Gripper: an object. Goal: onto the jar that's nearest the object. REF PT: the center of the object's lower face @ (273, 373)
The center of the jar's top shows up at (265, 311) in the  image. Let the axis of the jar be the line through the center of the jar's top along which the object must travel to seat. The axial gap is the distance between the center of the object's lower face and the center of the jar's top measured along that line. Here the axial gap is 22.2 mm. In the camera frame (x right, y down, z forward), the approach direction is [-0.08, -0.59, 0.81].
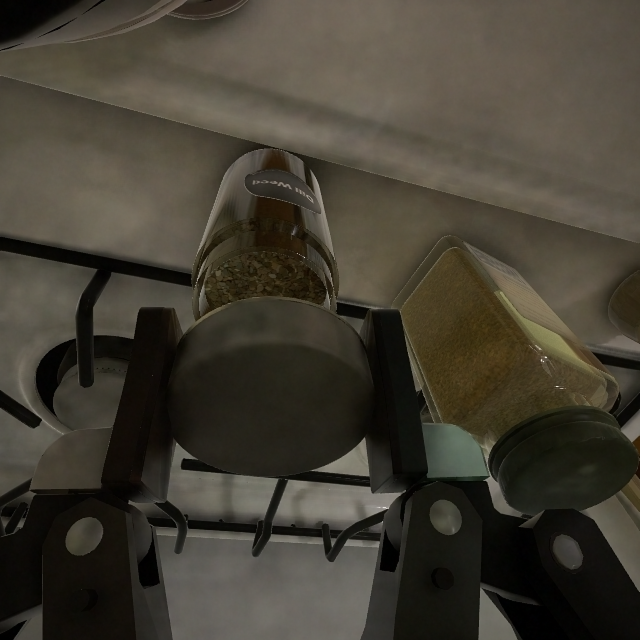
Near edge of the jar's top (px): (267, 245)
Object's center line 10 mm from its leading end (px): (272, 406)
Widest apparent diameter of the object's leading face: 195 px
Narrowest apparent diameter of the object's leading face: 138 px
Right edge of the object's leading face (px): (367, 374)
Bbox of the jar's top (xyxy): [192, 245, 337, 364]
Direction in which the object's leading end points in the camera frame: [-0.08, -0.62, 0.78]
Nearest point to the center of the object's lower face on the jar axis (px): (262, 365)
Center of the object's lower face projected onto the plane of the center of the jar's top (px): (274, 318)
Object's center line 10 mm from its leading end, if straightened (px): (272, 405)
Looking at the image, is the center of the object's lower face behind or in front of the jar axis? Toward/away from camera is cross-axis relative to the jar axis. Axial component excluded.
Behind
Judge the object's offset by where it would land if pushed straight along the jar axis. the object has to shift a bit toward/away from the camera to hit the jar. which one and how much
toward, 2.3 mm
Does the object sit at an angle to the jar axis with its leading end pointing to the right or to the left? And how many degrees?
Left, 1 degree
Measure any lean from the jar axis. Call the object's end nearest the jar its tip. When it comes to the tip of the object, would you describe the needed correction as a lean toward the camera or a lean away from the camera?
Away
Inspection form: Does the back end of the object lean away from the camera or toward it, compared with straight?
The back end leans 3° away from the camera.
